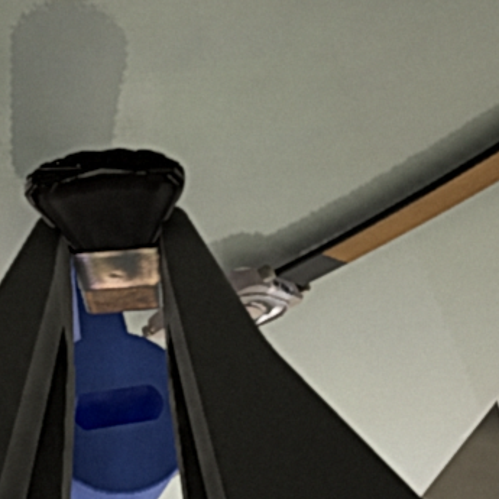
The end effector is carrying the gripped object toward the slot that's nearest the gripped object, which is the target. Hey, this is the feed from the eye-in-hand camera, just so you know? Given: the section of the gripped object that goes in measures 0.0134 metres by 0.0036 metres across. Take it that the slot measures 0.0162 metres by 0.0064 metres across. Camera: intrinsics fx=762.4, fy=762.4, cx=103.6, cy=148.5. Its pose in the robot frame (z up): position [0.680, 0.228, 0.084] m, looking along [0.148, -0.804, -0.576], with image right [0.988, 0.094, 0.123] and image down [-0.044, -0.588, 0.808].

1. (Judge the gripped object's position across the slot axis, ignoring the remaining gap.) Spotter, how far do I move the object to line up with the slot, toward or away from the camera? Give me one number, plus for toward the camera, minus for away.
+8.3 mm
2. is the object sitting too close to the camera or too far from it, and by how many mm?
too far from the camera, 8.3 mm
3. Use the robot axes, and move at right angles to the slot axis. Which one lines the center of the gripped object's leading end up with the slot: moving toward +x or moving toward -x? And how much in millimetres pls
0.2 mm +x
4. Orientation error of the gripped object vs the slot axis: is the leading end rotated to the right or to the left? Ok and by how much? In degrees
10° right
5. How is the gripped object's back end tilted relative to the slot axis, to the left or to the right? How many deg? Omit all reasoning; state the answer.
10° left
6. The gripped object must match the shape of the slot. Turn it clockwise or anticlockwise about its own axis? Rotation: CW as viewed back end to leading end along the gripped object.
anticlockwise
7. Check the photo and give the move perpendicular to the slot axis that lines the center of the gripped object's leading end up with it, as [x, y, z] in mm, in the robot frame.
[0.2, 0.0, 9.2]
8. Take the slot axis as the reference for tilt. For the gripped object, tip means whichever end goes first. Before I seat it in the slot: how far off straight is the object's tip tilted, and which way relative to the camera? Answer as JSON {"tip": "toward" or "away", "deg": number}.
{"tip": "away", "deg": 4}
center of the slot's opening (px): (118, 406)
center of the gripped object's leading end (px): (124, 304)
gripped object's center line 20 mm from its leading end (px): (114, 245)
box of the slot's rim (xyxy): [72, 384, 163, 429]
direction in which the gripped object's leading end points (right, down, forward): [0.09, 0.57, 0.82]
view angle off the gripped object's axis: 24°
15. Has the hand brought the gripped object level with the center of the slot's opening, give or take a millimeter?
no
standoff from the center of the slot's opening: 22.6 mm
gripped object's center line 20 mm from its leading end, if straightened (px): (141, 242)
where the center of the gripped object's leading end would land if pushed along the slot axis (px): (110, 356)
